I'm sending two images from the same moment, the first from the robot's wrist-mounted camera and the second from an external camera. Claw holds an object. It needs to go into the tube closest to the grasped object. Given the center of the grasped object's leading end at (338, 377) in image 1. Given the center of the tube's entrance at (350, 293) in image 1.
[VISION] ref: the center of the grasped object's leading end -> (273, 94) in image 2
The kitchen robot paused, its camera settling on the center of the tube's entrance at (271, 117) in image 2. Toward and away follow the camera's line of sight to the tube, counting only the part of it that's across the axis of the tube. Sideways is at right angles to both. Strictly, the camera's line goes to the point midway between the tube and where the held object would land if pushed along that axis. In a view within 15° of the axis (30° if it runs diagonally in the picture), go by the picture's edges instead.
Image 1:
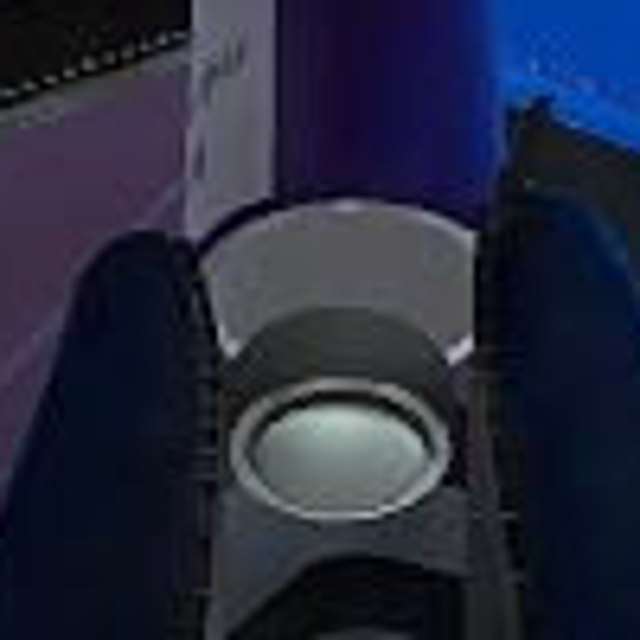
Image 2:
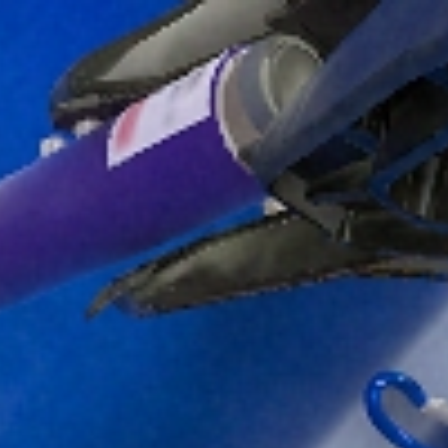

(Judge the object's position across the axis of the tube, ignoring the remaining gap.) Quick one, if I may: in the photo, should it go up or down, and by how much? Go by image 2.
Down, 1.6 mm

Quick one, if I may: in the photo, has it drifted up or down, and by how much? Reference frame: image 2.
Up, 1.6 mm

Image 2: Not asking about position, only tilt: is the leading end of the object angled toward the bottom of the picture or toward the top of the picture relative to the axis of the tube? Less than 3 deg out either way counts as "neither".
up
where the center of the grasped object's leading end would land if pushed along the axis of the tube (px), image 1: (338, 318)
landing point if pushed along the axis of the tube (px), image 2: (257, 103)
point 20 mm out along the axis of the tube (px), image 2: (420, 38)

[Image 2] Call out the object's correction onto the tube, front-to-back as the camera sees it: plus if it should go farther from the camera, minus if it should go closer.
+0.7 mm

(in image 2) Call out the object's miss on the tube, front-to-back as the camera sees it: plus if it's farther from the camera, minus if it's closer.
-0.7 mm

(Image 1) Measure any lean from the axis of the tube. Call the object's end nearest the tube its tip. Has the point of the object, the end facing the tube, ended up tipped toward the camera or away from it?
Away from it

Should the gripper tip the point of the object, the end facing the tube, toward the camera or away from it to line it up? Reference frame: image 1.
Toward the camera
